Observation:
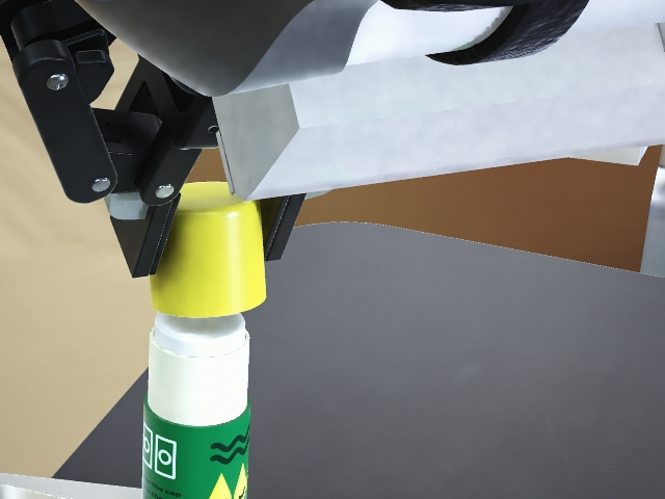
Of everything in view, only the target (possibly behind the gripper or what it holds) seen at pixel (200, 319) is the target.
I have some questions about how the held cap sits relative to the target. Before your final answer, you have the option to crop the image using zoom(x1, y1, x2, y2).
zoom(90, 150, 310, 370)
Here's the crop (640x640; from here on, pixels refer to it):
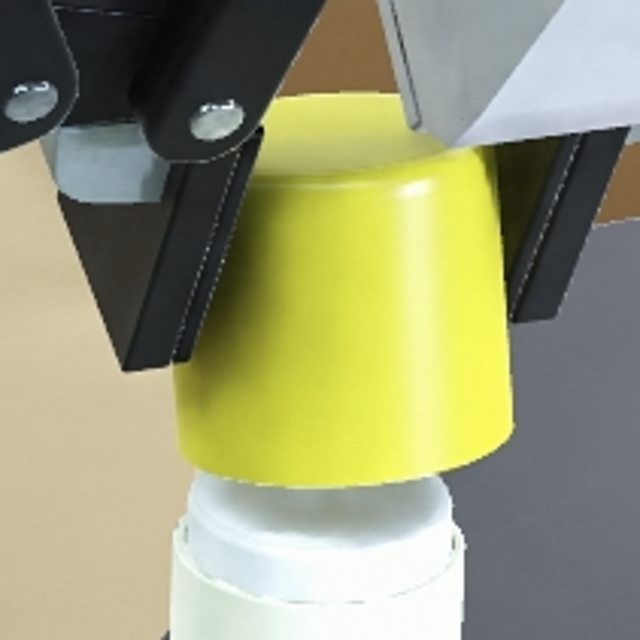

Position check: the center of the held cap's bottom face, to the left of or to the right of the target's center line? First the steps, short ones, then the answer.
Bottom at (345, 436), target at (320, 491)
Gap along the axis ≈ 4.9 mm
Pushed straight on, it lands at (343, 483)
Its miss has a component of 22.6 px right
Scale that way ≈ 10.77 px/mm
Offset = 22.6 / 10.77 = 2.1 mm
Final answer: right

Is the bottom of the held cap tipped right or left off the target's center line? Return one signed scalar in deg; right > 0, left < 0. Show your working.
Bottom at (345, 436)
20 mm back along its center line: (332, 231)
If it were straight, that would be at (352, 242)
The difference has a component of 20.9 px left
At about 10.89 px/mm, that's 20.9 / 10.89 = 1.9 mm
Its upper end leans asin(1.9 / 20) = 5° that way, so its bottom points right
Final answer: 5

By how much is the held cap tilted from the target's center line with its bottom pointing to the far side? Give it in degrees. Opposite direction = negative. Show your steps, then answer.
If it were straight, the held cap would be seen about 63° from end-on
It's seen about 72° from end-on
Its upper end leans 72 - 63 = 9° to the far side, so its bottom points to the near side
Final answer: -9

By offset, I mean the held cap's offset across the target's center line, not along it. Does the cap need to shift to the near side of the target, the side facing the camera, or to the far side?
near

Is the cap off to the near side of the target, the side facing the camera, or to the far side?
far

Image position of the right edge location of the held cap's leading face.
(513, 427)

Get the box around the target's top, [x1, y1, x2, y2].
[188, 433, 453, 552]

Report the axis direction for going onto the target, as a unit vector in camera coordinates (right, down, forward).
[-0.05, 0.90, 0.43]

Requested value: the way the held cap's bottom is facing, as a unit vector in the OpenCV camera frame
[0.05, 0.96, 0.29]

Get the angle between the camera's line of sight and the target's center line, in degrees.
63
